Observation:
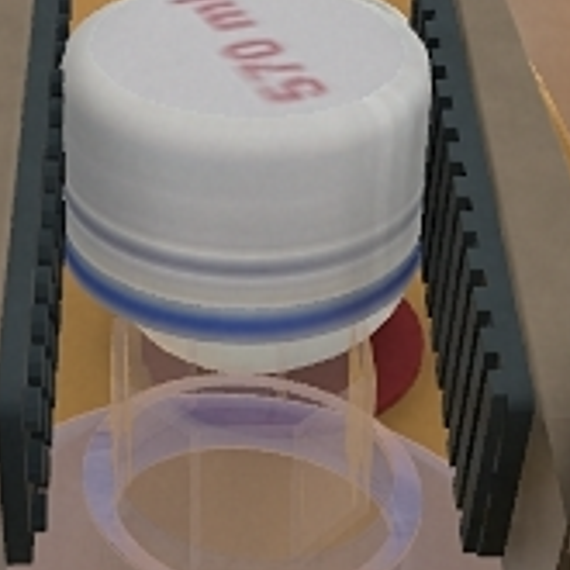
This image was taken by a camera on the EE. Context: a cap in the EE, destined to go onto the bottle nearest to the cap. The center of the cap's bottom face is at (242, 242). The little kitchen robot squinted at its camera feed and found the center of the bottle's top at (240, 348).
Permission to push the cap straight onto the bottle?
Not yet. Swing the cap's upper end 2.6 degrees closer to the camera, pivoting on its lower end. Shift the cap 5.0 mm farther from the camera. Then guide it straight on.

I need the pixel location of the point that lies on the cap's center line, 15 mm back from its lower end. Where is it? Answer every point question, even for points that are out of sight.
(246, 101)

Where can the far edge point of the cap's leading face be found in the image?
(243, 154)

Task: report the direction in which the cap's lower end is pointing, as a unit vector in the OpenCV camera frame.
[-0.04, 0.89, 0.45]

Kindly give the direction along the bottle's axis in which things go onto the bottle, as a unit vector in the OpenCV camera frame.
[-0.03, 0.87, 0.49]

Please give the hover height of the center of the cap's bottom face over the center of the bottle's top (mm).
16.6

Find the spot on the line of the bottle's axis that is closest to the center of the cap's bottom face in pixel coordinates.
(242, 212)

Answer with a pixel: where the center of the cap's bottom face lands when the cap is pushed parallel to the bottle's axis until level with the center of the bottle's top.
(240, 380)

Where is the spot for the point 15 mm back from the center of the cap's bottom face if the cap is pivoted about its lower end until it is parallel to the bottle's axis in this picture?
(244, 105)
